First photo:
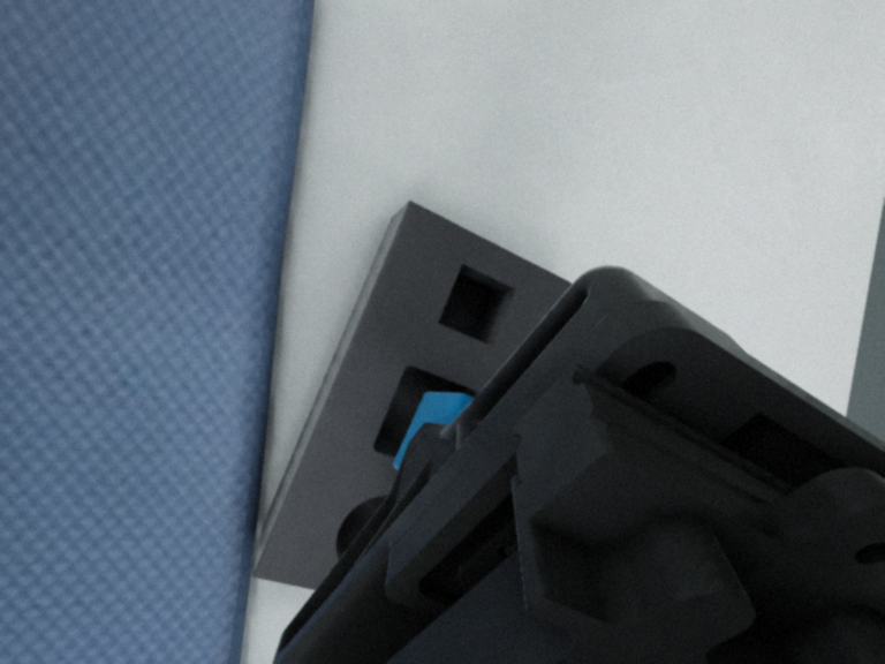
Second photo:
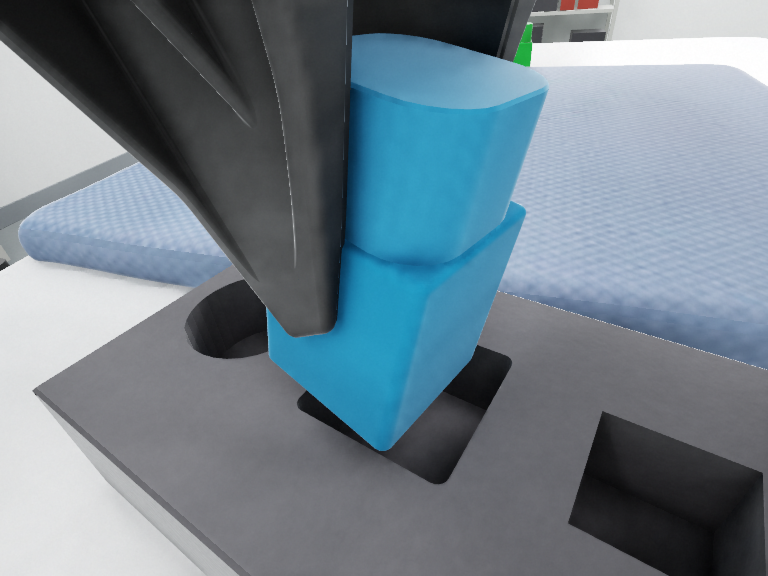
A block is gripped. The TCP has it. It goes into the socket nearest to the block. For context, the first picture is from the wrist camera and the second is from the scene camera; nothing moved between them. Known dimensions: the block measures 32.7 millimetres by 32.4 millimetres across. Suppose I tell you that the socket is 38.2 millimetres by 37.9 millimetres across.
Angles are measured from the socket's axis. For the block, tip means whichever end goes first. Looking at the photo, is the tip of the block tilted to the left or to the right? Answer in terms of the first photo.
To the left.
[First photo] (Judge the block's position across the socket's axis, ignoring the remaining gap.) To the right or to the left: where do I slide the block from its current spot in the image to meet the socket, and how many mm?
To the left, 3 mm
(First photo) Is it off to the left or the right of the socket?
right
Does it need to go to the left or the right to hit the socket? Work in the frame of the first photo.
left
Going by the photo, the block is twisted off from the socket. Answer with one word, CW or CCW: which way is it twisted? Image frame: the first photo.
CW
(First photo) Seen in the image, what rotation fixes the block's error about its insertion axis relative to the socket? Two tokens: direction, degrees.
anticlockwise 5.9
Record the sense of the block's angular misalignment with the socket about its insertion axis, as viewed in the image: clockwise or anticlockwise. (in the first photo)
clockwise
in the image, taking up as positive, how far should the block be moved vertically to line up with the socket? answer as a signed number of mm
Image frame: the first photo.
+7 mm
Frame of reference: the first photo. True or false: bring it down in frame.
False
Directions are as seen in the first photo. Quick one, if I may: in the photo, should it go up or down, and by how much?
Up, 7 mm
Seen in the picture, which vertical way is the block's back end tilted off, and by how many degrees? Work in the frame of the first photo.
Up, 11.9°
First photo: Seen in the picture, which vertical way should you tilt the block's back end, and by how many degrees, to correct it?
Down, 11.9°
